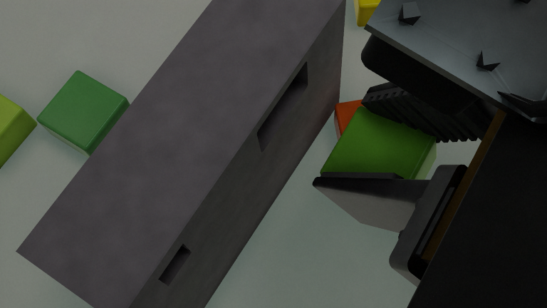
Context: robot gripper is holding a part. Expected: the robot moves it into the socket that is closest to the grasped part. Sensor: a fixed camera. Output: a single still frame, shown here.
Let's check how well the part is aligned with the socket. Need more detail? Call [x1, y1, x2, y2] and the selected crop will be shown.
[140, 10, 420, 290]
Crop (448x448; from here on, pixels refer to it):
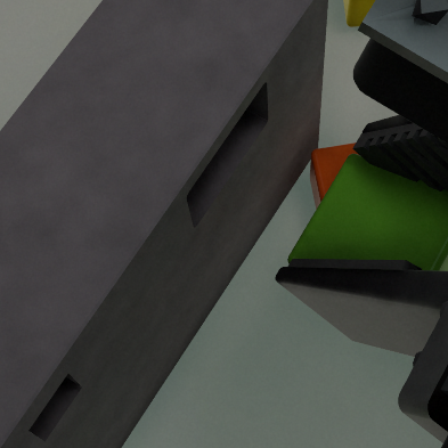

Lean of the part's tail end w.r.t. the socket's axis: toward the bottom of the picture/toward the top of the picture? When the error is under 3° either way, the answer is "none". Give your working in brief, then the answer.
Leading end at x=323, y=221
20 mm back along its center line: x=406, y=256
If it were straight, that would be at x=405, y=265
The difference has a component of 8.9 px toward the top of the picture
At about 4.75 px/mm, that's 8.9 / 4.75 = 1.9 mm
Its tail end leans asin(1.9 / 20) = 5° that way, so its leading end points toward the bottom of the picture
So: up

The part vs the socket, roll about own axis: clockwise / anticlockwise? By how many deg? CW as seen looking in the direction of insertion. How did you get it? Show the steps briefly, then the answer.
Across its leading end, its midline runs from x=291, y=276 to x=354, y=168
Matched to the socket, that would run from x=290, y=275 to x=354, y=168
So it's rolled about 1° anticlockwise
So: 1° anticlockwise

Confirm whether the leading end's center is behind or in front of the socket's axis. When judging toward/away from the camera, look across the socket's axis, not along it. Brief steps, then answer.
Leading end at x=323, y=221, socket at x=229, y=156
Gap along the axis ≈ 20.0 mm
Pushed straight in, it lands at x=245, y=178
Its miss has a component of 24.5 px away from the viewer
Scale that way ≈ 1.24 px/mm
Offset = 24.5 / 1.24 = 19.8 mm
So: behind

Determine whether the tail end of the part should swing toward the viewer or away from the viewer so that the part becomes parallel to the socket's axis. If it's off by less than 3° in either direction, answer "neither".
away

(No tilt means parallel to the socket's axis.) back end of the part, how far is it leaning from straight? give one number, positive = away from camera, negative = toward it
-10°

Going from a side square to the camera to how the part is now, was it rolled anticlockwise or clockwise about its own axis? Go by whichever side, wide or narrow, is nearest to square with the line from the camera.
clockwise
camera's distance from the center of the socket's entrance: 19.0 cm
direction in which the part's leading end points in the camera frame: [-0.82, -0.38, 0.43]
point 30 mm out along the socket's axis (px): x=359, y=226
